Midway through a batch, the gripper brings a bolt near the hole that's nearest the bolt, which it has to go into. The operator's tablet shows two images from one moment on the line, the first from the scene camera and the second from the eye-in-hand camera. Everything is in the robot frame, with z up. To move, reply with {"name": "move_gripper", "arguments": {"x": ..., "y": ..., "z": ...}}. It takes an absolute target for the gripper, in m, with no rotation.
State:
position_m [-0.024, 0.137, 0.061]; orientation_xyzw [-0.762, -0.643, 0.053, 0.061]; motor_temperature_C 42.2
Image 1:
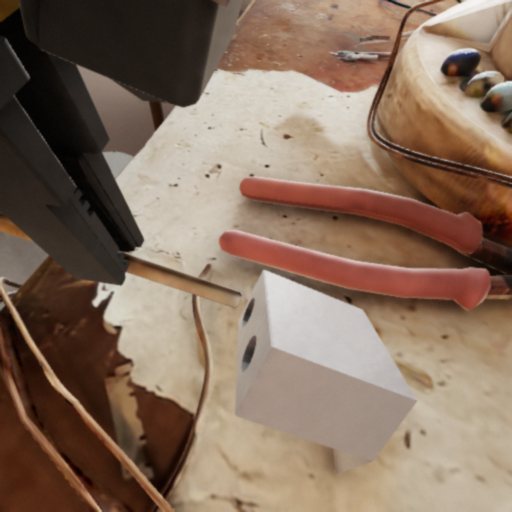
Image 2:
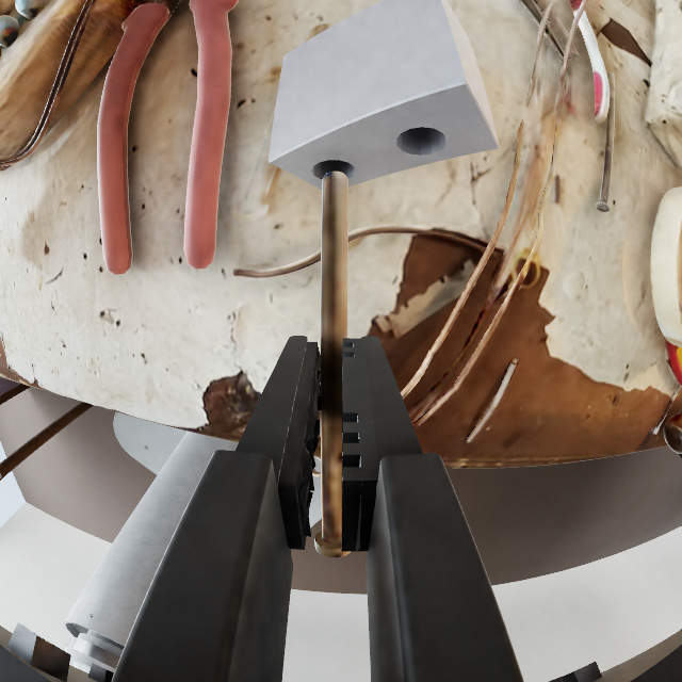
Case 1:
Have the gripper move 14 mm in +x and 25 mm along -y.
{"name": "move_gripper", "arguments": {"x": -0.010, "y": 0.112, "z": 0.061}}

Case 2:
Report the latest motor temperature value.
42.2 C
